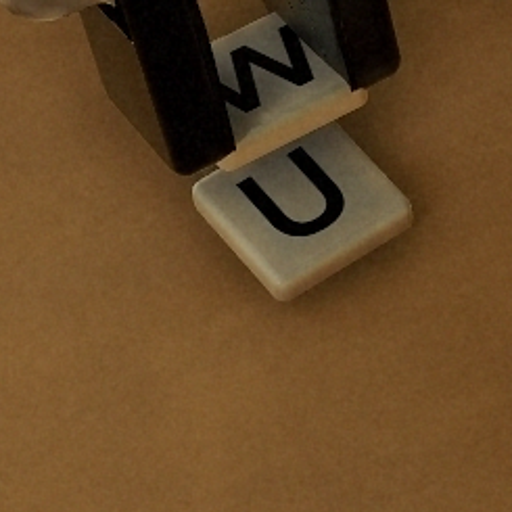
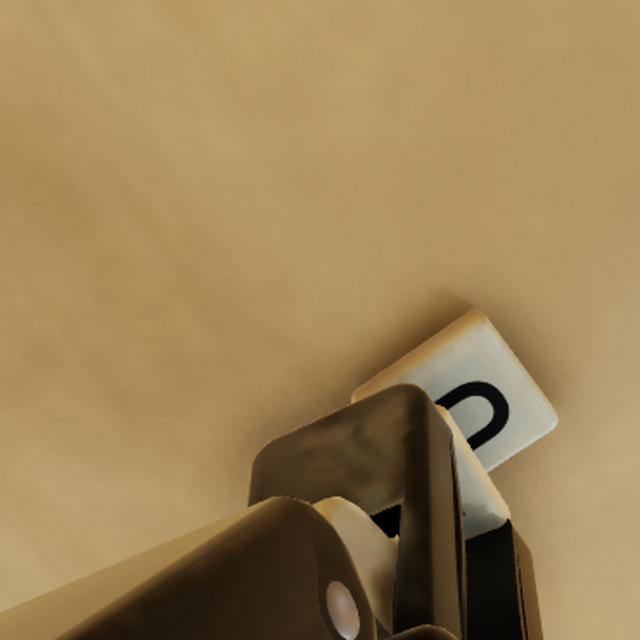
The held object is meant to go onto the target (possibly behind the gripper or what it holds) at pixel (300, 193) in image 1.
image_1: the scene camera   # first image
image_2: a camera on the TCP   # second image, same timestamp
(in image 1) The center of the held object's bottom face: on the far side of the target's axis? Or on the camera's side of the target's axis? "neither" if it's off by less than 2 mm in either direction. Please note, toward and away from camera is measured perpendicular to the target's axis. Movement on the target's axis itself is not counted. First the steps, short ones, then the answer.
Image 1: leading end at [263, 101], target at [300, 193]
Image 2: leading end at [404, 483], target at [459, 418]
Let g be the gap along the axis, d the offset away from image 1's camera, and s the offset to the right in image 1
s ≈ -2.5 mm
In image 1 it looks 10.9 mm out along the axis: 0.62 g + 0.79 d = 10.9
In image 2 it looks -8.6 mm across the axis (right is positive): -0.97 d + 0.24 s = -8.6
Solving: g = 7.1 mm, d = 8.2 mm
So: Far side

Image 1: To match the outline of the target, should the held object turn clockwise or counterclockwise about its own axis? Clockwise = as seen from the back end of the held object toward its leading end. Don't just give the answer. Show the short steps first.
Across its leading end, its midline runs from [190, 137] to [336, 65]
Matched to the target, that would run from [194, 141] to [332, 61]
So it's rolled about 6° clockwise
So: Counterclockwise

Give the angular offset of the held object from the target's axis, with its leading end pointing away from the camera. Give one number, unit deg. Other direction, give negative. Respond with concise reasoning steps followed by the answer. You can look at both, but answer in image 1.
If it were straight, the held object would be seen about 40° from end-on
It's seen about 53° from end-on
Its back end leans 53 - 40 = 13° away from the camera, so its leading end points towards the camera
So: -13
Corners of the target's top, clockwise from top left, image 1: [185, 183], [322, 102], [417, 204], [277, 288]
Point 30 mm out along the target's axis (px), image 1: [274, 20]
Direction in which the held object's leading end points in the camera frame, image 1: [0.24, 0.72, 0.65]
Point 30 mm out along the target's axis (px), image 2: [525, 575]
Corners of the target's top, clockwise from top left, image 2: [349, 410], [485, 317], [565, 426], [436, 510]
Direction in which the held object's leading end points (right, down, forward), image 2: [0.06, -0.67, 0.74]
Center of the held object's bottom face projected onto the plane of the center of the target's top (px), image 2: [393, 449]
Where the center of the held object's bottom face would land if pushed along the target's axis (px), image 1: [270, 140]
